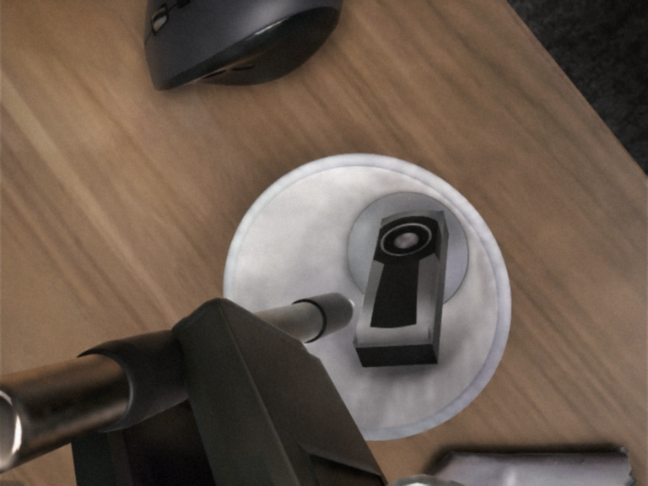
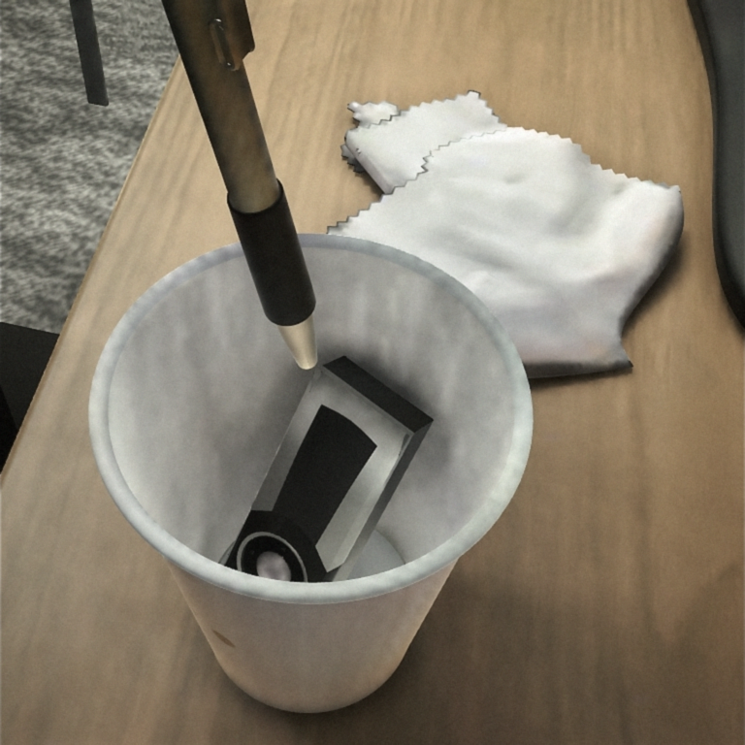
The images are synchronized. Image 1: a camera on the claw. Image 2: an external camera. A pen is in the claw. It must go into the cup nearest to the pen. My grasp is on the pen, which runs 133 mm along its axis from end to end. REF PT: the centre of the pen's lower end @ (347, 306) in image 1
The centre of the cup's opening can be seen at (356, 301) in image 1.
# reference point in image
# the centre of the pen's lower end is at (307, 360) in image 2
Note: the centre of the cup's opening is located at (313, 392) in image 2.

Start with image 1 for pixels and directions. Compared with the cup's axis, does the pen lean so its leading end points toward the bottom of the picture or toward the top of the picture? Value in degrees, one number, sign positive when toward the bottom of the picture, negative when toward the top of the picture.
10
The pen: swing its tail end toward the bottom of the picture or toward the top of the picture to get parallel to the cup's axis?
Down
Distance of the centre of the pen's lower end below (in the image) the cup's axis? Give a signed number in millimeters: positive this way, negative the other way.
-1.3
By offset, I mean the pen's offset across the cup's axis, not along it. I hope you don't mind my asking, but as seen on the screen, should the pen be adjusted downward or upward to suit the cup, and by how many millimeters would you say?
Downward, 1.3 mm
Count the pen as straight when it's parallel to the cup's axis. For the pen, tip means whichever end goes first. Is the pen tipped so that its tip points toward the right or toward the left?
Its tip points toward the left.
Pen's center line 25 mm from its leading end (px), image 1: (329, 313)
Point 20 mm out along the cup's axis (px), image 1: (338, 318)
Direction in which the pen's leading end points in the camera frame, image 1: [0.22, 0.04, 0.97]
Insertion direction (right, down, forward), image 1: [0.29, -0.13, 0.95]
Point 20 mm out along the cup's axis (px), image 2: (314, 331)
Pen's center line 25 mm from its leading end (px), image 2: (283, 283)
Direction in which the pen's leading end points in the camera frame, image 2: [0.12, 0.52, 0.84]
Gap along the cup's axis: 11.6 mm
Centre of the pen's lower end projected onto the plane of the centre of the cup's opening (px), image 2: (307, 394)
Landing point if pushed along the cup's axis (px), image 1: (357, 297)
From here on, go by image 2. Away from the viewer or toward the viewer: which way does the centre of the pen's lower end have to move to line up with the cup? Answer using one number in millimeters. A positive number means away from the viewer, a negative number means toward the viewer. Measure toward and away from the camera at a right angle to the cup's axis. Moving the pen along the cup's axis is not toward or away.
0.6
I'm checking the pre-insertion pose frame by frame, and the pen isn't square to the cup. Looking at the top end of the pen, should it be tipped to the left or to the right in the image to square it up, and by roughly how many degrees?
To the right, about 10°
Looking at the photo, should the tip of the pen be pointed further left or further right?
It should be pointed further left.
